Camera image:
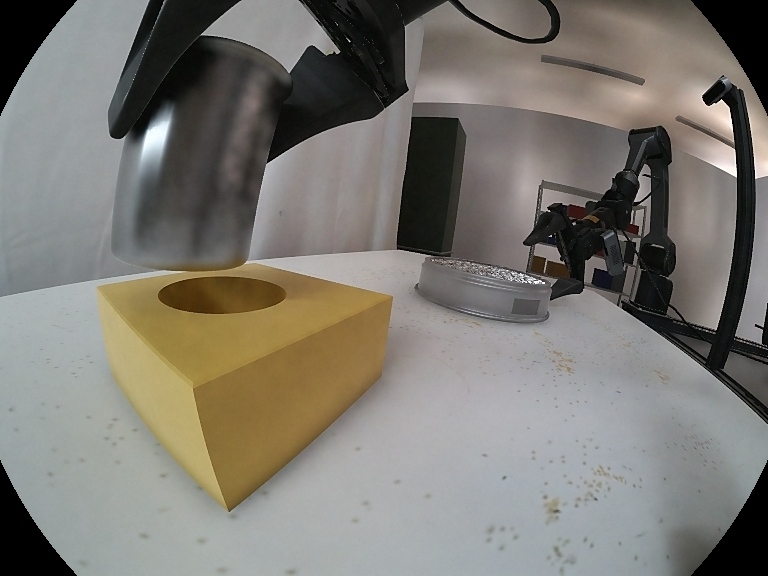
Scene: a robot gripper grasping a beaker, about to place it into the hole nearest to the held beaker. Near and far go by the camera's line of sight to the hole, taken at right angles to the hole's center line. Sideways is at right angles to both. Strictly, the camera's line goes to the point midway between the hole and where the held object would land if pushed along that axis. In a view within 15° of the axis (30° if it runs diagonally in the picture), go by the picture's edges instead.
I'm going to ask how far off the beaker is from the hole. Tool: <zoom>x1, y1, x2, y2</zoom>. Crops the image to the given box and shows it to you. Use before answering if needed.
<zoom>0, 20, 360, 380</zoom>
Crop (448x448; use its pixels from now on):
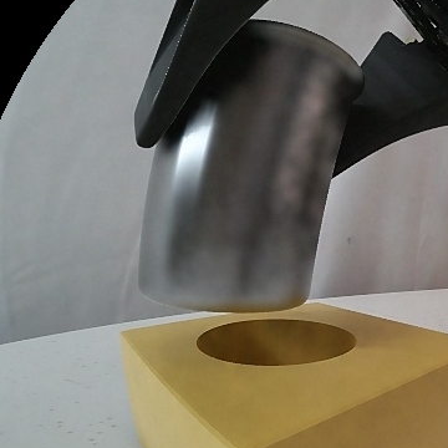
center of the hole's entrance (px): (276, 337)
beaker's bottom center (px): (223, 296)
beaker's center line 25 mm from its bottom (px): (231, 221)
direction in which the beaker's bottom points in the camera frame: [-0.19, 0.97, 0.18]
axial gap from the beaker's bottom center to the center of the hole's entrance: 17.5 mm
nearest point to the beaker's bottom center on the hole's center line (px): (277, 291)
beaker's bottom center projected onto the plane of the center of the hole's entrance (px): (224, 346)
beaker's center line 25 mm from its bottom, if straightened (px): (226, 221)
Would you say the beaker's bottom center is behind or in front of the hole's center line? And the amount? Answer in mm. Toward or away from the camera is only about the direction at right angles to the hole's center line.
9.3 mm in front
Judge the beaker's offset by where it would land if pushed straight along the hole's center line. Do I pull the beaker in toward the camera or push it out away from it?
Push it out away from the camera, 9.3 mm.
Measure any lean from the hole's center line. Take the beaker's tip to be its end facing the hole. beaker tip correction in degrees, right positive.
4
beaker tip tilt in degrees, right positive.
-4
